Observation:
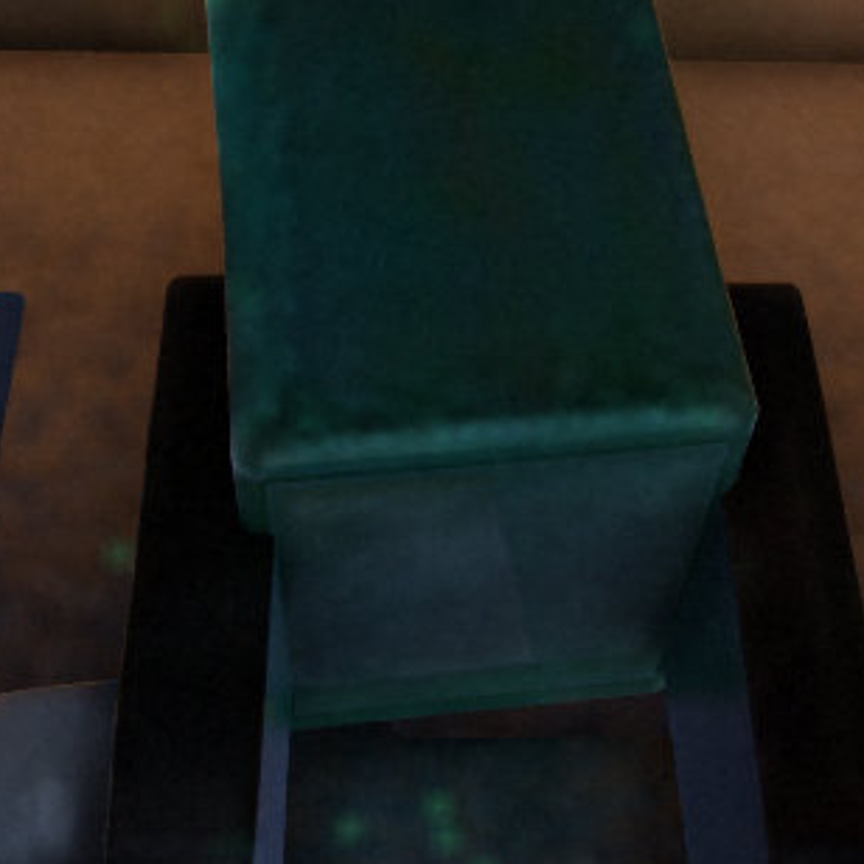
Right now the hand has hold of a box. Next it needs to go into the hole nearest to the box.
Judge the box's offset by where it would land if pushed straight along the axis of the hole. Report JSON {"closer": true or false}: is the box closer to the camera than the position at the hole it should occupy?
{"closer": true}
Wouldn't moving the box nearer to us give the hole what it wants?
No
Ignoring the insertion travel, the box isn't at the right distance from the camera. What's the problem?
It's too close to the camera.
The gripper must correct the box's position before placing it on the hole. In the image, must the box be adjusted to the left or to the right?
To the right
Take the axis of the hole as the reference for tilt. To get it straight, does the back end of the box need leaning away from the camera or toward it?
Away from the camera
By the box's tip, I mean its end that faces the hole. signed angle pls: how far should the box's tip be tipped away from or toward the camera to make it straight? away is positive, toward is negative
-6°
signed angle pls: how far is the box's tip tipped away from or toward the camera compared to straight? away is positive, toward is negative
+6°
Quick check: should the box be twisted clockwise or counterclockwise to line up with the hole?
clockwise
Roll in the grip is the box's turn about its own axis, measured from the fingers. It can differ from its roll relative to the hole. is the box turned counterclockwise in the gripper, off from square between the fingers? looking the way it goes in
yes
